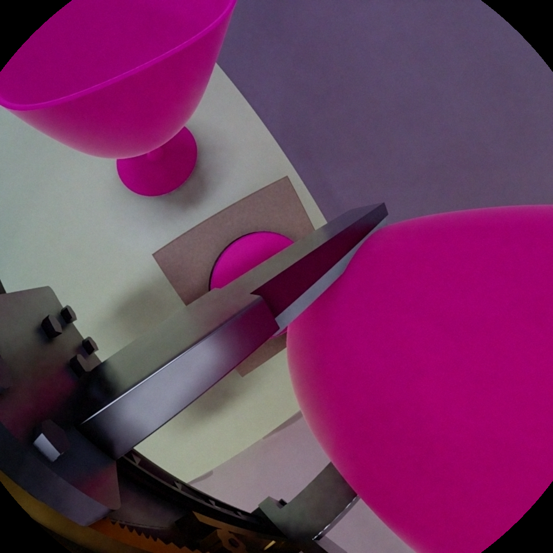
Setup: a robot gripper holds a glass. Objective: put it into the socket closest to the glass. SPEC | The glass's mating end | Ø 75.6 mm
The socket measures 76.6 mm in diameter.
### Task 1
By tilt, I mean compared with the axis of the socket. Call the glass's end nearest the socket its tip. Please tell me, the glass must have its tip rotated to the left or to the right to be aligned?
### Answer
To the right.
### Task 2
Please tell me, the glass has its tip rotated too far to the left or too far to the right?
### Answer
Too far to the left.
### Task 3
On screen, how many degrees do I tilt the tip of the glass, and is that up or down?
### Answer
2°, up
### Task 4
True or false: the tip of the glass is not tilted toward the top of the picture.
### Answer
True
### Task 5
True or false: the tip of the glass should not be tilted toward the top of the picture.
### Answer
False
